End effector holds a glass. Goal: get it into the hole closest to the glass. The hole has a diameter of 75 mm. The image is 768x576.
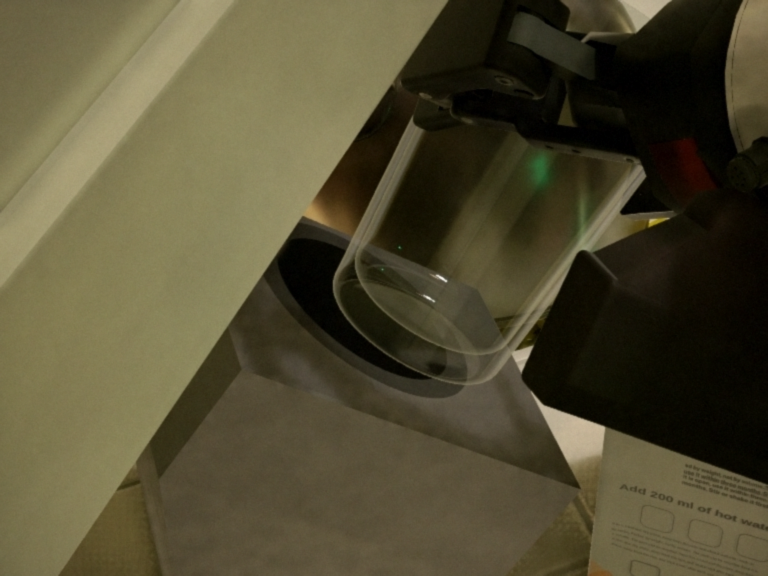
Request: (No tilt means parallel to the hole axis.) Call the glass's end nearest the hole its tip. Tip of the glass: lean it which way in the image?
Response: Left

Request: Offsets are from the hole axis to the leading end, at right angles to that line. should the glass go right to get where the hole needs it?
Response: no

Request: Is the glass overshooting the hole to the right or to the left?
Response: right

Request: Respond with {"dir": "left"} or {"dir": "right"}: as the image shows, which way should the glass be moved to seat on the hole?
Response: {"dir": "left"}

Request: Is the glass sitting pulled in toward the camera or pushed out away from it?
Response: Pulled in toward the camera, 4 mm.
